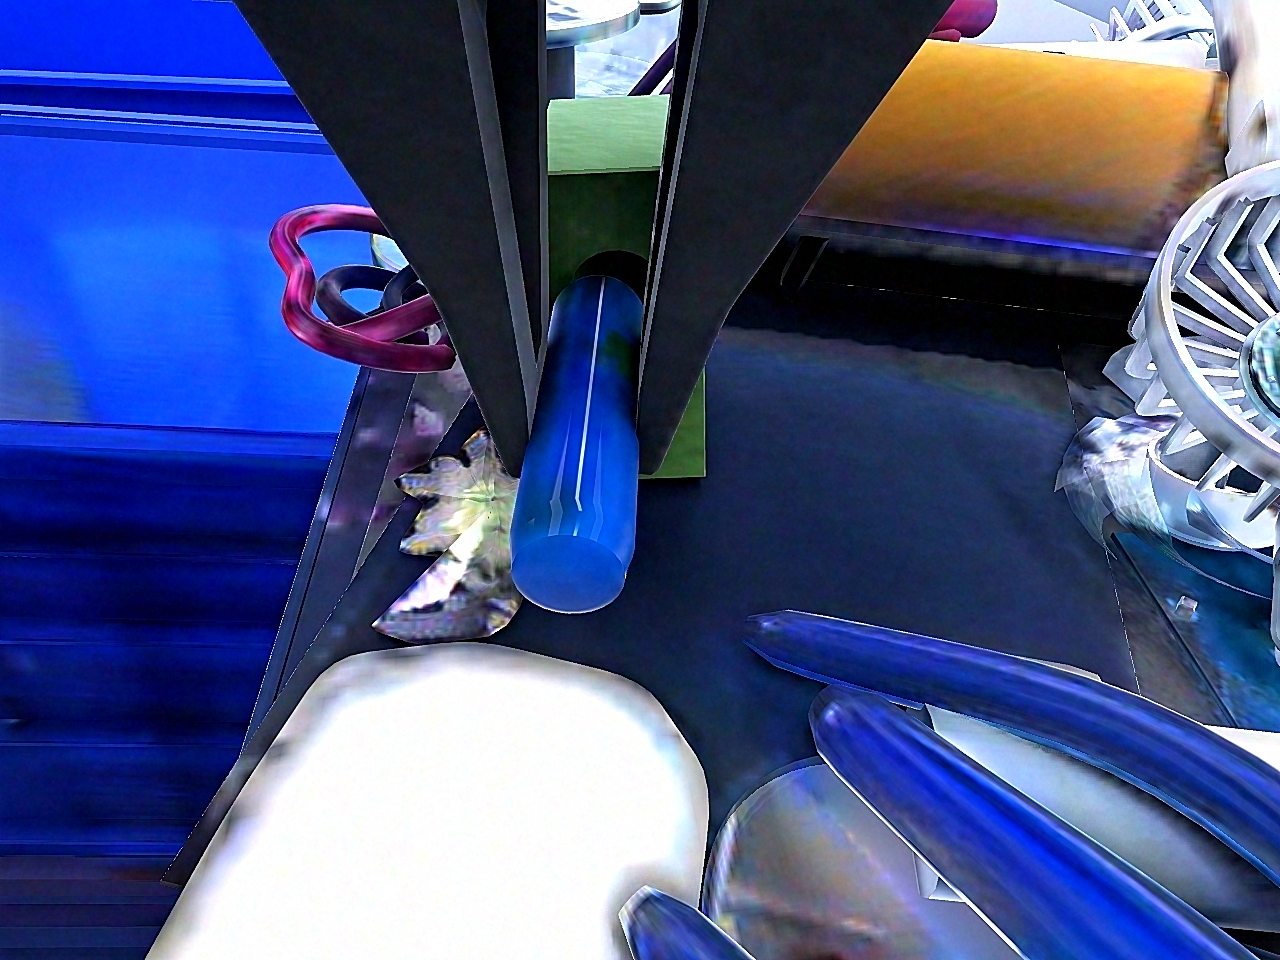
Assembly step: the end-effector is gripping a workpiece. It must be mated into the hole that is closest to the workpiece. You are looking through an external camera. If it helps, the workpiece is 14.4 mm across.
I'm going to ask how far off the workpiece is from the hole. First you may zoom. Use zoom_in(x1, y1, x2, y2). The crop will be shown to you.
zoom_in(400, 160, 840, 600)
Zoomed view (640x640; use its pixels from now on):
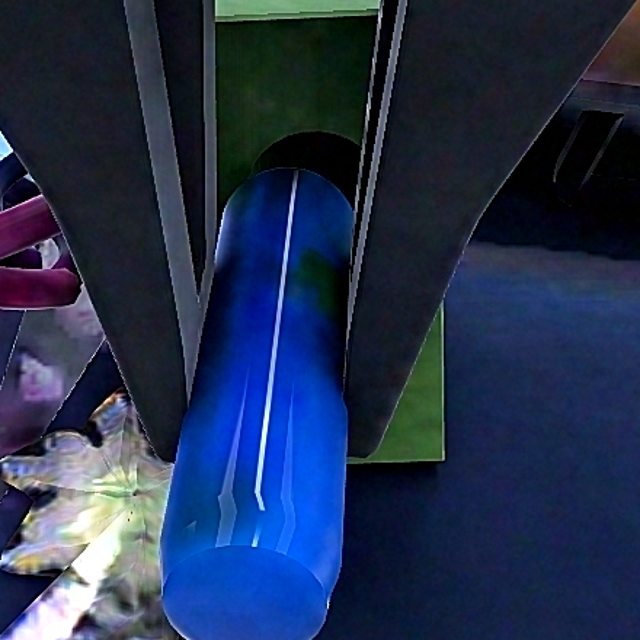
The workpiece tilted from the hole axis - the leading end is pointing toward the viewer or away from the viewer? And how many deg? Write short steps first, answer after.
If it were straight, the workpiece would be seen about 27° from end-on
It's seen about 31° from end-on
Its rear end leans 31 - 27 = 4° away from the viewer, so its leading end points toward the viewer
Answer: toward, 4°
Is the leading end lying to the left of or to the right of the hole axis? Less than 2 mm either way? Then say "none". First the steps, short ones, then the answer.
Leading end at (290, 220), hole at (315, 197)
Gap along the axis ≈ 1.7 mm
Pushed straight in, it lands at (291, 212)
Its miss has a component of 23.4 px to the left
Scale that way ≈ 9.3 px/mm
Offset = 23.4 / 9.3 = 2.5 mm
Answer: left
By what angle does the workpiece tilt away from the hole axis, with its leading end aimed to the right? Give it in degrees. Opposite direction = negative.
0
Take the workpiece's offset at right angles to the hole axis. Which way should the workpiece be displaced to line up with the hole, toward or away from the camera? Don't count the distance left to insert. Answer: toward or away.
toward
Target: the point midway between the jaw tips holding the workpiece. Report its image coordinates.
(271, 425)
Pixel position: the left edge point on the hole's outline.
(245, 191)
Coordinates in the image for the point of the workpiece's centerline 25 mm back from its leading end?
(274, 359)
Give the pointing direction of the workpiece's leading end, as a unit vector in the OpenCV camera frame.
[0.03, -0.65, 0.76]
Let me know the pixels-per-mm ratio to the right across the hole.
9.3
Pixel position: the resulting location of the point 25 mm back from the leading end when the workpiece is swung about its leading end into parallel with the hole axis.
(278, 342)
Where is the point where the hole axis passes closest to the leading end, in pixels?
(315, 204)
